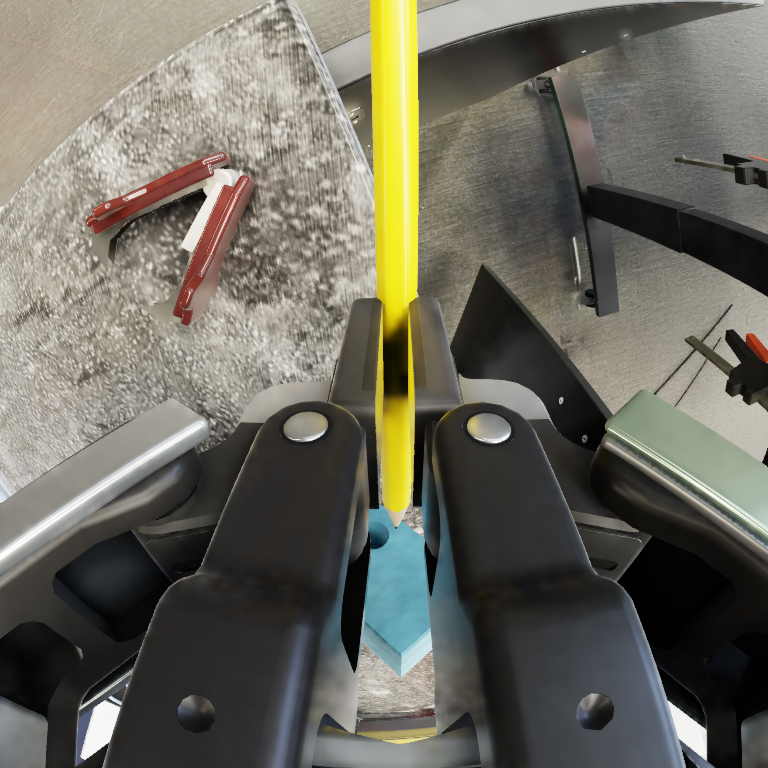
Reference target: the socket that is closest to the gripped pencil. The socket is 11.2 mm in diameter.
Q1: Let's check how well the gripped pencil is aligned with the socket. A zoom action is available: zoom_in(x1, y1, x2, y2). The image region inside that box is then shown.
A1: zoom_in(360, 440, 500, 580)
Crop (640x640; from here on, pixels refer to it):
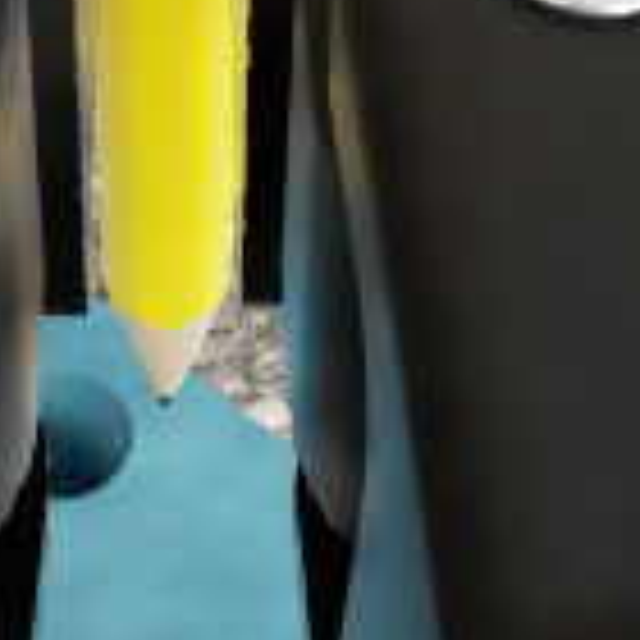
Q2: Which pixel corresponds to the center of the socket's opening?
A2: [53, 434]
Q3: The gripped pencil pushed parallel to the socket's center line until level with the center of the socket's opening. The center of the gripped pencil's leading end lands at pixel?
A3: [165, 410]
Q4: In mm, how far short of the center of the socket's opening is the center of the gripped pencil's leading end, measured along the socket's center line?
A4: 0.5 mm
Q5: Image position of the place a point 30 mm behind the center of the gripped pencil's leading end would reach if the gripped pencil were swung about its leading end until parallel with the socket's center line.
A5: [162, 95]
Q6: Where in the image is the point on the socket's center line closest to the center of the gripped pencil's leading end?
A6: [52, 431]
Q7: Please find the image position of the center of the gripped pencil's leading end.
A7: [165, 406]
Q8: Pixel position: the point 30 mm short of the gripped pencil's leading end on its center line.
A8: [167, 103]
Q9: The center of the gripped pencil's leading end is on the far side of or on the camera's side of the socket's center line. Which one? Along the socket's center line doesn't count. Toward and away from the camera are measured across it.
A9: far side
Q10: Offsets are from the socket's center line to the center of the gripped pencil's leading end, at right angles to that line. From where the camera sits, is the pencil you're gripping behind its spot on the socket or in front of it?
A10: Behind
